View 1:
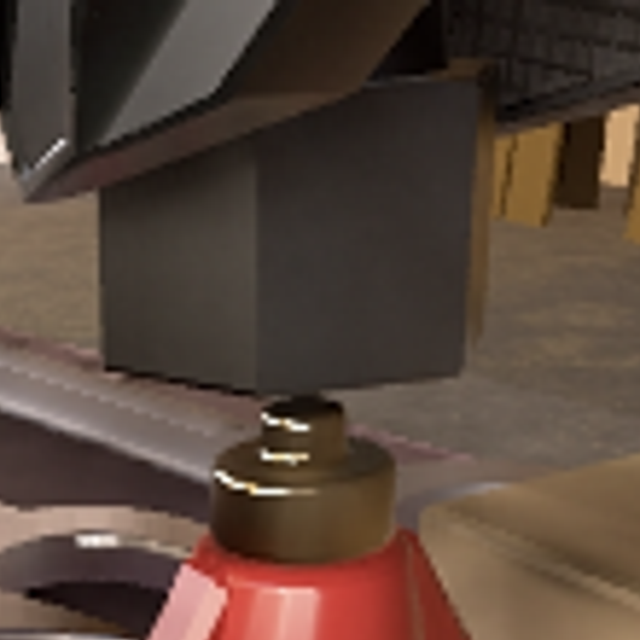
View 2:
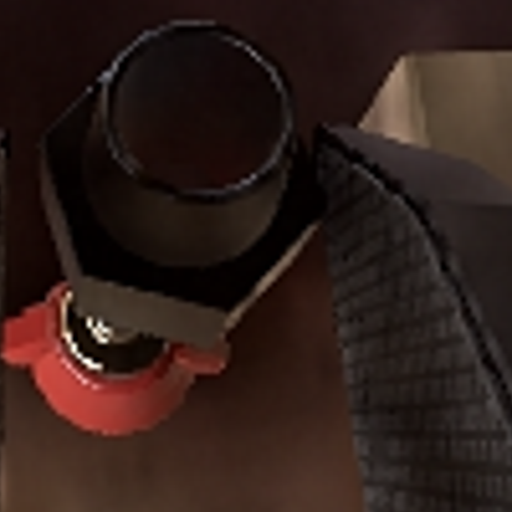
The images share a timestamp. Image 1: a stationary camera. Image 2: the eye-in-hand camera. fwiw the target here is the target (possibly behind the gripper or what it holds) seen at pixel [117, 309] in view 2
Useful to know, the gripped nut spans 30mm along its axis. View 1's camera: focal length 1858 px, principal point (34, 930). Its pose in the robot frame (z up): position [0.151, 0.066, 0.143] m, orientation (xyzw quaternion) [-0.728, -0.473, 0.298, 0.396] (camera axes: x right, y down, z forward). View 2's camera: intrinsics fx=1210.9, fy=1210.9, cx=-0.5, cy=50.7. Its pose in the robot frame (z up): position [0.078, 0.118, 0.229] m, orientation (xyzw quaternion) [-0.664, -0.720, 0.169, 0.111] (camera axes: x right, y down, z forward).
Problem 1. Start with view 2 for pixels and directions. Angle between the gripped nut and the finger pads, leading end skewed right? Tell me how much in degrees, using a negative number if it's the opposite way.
0

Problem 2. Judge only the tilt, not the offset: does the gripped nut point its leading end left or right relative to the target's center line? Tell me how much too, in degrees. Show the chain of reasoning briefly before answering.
Leading end at (166, 224)
30 mm back along its center line: (199, 108)
If it were straight, that would be at (191, 118)
The difference has a component of 8.6 px right
At about 13.63 px/mm, that's 8.6 / 13.63 = 0.6 mm
Its rear end leans asin(0.6 / 30) = 1° that way, so its leading end points left
So: 1° left

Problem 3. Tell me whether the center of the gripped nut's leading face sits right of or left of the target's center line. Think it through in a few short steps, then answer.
Leading end at (166, 224), target at (117, 309)
Gap along the axis ≈ 0.6 mm
Pushed straight on, it lands at (166, 225)
Its miss has a component of 52.6 px right
Scale that way ≈ 10.49 px/mm
Offset = 52.6 / 10.49 = 5.0 mm
So: Right

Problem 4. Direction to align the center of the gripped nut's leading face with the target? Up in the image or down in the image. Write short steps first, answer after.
Leading end at (166, 224), target at (117, 309)
Gap along the axis ≈ 0.6 mm
Pushed straight on, it lands at (166, 225)
Its miss has a component of 83.3 px up in the image
Scale that way ≈ 10.34 px/mm
Offset = 83.3 / 10.34 = 8.1 mm
So: Down
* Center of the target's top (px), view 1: (303, 404)
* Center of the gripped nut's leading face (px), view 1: (296, 354)
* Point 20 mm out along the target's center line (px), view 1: (309, 24)
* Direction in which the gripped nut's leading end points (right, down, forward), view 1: [0.05, 0.88, 0.48]
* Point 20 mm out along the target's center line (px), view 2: (123, 260)
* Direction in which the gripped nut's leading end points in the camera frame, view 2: [0.04, 0.42, 0.91]
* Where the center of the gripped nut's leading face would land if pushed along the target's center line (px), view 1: (296, 363)
